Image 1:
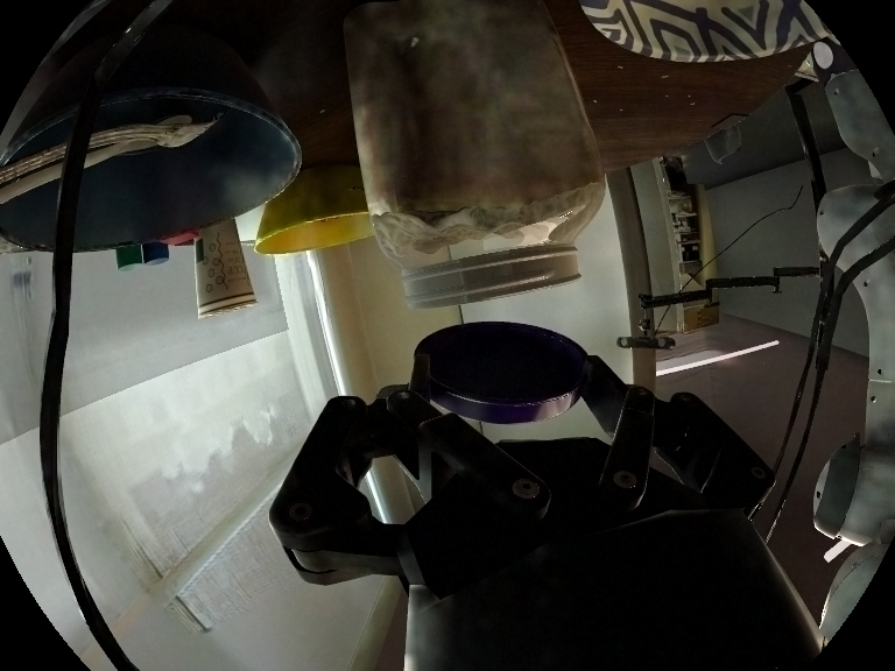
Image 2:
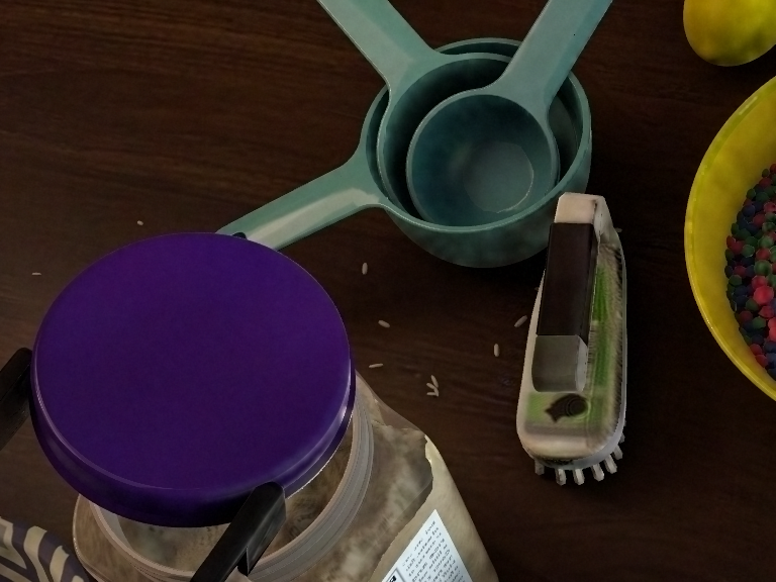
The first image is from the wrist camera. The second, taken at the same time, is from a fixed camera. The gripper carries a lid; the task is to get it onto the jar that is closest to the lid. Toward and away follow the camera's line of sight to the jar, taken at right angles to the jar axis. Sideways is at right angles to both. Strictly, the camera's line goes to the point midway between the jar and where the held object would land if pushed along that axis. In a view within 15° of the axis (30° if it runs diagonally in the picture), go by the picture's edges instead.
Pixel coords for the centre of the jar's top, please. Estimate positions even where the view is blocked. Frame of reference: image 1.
(493, 292)
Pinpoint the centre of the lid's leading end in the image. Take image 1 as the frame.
(503, 351)
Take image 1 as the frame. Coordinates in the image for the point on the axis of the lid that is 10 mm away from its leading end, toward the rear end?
(502, 368)
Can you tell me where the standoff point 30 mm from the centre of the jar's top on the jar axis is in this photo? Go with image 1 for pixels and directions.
(502, 349)
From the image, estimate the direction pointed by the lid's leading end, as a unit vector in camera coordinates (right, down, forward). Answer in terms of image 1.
[0.00, -0.92, -0.38]
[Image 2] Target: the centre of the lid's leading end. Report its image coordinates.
(193, 383)
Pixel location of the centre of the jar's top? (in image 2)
(220, 442)
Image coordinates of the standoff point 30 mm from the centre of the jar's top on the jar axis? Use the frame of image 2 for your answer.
(190, 399)
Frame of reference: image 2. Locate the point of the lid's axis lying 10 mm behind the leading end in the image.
(191, 364)
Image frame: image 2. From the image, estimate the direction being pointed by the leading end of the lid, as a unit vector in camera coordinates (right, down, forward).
[-0.04, 0.58, 0.82]
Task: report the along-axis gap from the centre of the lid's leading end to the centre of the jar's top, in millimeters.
32.1
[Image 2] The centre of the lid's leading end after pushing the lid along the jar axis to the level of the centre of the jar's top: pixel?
(226, 430)
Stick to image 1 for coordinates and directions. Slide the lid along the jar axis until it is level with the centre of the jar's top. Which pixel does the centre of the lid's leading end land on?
(494, 291)
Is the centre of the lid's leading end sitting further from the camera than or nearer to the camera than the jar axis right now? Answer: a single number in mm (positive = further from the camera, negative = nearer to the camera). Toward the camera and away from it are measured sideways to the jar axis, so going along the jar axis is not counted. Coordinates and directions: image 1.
4.3
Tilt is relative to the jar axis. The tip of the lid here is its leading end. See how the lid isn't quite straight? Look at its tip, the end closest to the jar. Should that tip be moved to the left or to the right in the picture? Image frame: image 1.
Left
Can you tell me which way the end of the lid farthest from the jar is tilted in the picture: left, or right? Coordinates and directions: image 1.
Left
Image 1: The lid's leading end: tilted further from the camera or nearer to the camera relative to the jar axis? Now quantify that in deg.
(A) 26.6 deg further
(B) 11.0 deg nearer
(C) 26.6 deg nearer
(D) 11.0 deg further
B
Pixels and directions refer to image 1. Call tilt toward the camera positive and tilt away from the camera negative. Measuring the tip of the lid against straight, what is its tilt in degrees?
+11.0°
